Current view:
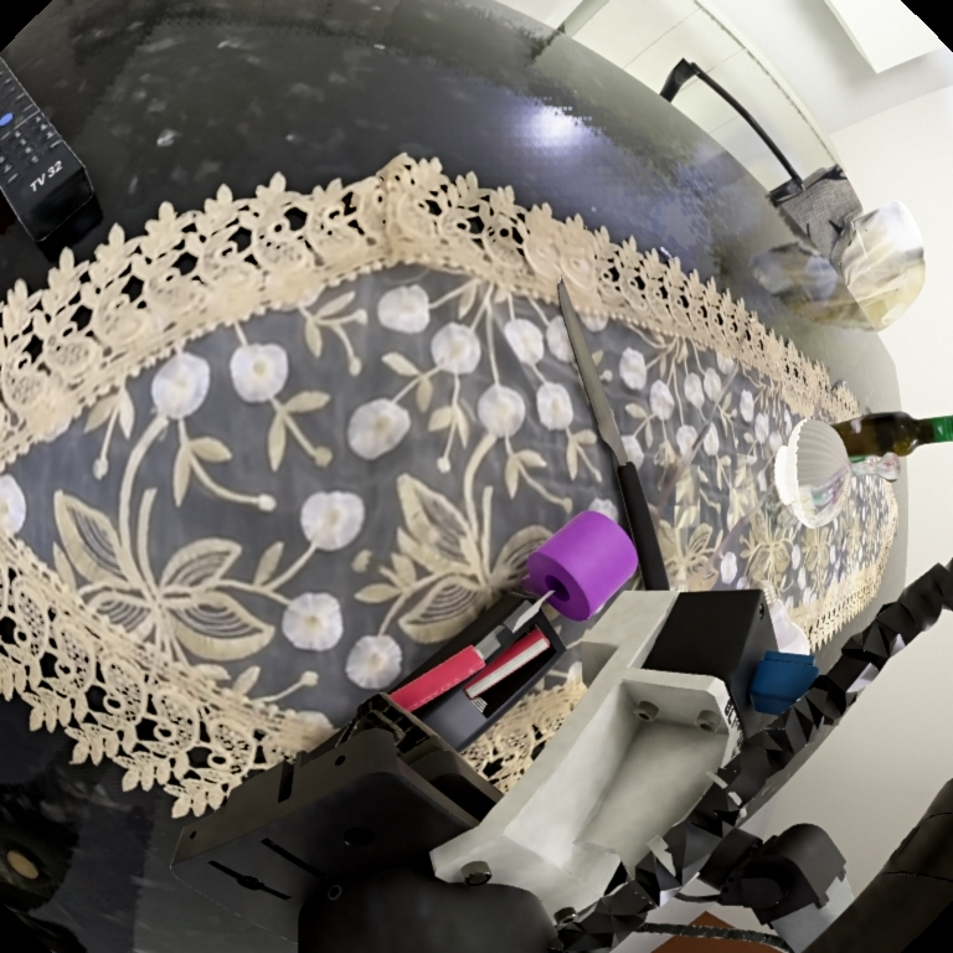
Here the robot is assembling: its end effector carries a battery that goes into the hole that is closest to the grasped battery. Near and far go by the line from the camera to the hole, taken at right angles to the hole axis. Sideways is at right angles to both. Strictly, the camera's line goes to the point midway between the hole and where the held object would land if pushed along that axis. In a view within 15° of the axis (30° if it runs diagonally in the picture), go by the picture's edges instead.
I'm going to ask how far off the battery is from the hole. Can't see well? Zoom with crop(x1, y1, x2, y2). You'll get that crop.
crop(380, 460, 630, 710)
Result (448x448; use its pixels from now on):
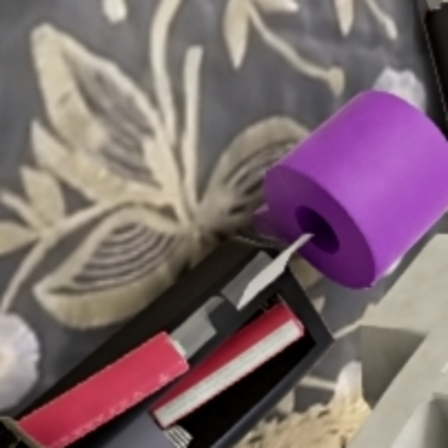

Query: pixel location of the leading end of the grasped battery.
(181, 346)

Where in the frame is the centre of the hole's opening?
(317, 230)

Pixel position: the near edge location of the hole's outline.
(326, 221)

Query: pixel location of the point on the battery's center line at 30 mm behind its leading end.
(70, 416)

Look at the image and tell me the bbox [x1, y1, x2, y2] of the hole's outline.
[295, 205, 339, 254]

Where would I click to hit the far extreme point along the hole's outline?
(307, 238)

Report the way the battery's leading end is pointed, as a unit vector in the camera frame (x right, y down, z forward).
[0.83, -0.52, 0.19]

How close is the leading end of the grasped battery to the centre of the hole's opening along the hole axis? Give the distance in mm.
44.8 mm

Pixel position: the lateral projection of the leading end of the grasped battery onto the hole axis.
(179, 347)

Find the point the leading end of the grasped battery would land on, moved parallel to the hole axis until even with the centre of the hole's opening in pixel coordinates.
(319, 228)

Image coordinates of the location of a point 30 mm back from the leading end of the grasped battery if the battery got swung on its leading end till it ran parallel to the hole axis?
(76, 428)

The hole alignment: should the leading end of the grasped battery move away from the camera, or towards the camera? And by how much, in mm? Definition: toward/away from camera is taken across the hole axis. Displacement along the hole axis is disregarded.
away, 1.7 mm

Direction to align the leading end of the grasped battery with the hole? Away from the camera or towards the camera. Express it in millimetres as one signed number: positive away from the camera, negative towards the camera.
1.7

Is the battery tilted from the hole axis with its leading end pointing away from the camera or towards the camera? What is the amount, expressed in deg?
towards, 12°

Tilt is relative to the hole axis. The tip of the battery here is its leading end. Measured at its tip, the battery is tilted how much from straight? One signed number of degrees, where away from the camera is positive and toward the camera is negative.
-12°

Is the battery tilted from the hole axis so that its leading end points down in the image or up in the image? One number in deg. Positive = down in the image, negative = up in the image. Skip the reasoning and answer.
6

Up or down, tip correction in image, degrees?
Up 6°
